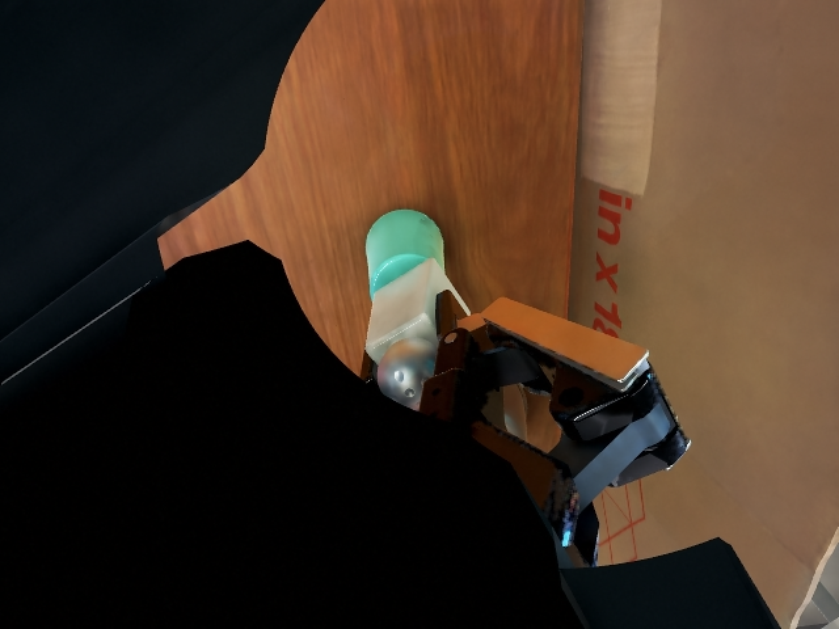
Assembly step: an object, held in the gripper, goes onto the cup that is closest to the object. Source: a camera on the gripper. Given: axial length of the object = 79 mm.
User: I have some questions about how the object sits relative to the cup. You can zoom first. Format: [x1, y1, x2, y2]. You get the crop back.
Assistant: [300, 200, 540, 440]
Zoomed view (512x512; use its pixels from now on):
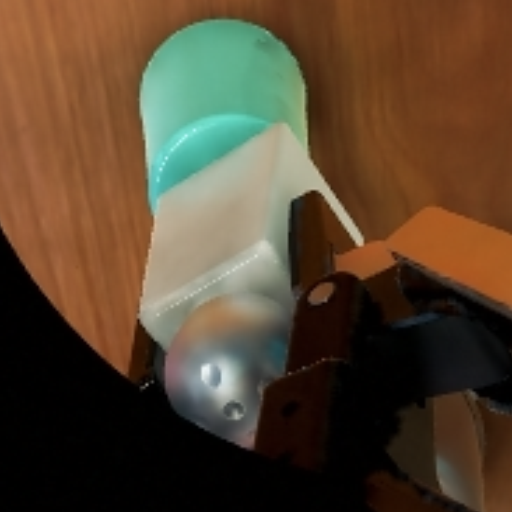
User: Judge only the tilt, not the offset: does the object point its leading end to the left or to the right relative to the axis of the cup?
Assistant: Right
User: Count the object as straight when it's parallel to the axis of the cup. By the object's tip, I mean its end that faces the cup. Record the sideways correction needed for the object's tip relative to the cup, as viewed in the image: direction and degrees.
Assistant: Left, 7°
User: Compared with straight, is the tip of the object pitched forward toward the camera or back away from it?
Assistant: The tip is pitched back away from the camera.
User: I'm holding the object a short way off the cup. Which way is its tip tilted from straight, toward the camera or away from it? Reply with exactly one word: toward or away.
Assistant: away
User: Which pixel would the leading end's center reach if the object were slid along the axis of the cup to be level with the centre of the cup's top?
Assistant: (259, 208)
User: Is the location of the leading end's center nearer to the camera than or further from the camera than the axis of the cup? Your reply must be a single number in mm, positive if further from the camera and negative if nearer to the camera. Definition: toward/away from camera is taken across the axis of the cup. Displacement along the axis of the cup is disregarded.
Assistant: 4.6
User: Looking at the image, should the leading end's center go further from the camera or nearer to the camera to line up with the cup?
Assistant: Nearer
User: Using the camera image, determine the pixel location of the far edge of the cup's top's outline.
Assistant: (239, 265)
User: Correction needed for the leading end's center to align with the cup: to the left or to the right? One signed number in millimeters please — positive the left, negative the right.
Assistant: 6.4
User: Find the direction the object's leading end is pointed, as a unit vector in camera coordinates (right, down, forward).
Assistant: [0.06, -0.41, 0.91]
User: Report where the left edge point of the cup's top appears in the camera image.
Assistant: (150, 203)
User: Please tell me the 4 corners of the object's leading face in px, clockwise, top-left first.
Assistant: (156, 196), (283, 117), (365, 239), (241, 310)
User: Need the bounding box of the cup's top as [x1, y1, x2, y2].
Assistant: [150, 117, 311, 265]
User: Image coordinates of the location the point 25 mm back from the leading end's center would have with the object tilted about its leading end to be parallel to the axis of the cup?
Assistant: (268, 269)
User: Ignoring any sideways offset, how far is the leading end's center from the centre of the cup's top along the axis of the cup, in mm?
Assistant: 5.2 mm
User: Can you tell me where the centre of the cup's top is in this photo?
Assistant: (231, 194)
